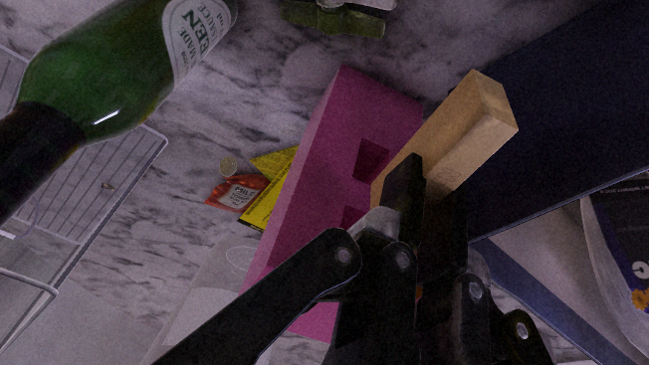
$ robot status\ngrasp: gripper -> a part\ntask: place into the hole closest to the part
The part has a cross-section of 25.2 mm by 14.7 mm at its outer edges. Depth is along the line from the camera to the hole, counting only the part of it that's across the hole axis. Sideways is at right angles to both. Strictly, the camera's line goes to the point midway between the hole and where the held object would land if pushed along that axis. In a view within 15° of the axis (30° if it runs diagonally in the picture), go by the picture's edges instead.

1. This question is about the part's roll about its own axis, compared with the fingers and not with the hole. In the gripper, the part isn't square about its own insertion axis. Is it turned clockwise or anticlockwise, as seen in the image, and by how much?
anticlockwise, 6°
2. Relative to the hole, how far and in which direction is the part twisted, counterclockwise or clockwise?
It's twisted 6° counterclockwise.
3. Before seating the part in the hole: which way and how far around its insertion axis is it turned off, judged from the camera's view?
counterclockwise 6°
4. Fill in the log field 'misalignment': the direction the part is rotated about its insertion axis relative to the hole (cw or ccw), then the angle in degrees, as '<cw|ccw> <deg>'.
ccw 6
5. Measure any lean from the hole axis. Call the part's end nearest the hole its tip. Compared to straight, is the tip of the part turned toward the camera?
Yes
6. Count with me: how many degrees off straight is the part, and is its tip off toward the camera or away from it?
4 degrees, toward the camera.
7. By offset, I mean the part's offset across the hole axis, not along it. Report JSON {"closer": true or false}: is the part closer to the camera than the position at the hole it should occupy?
{"closer": false}
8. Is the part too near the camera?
No
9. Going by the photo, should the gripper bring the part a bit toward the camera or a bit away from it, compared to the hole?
A bit toward the camera, 3.4 mm.
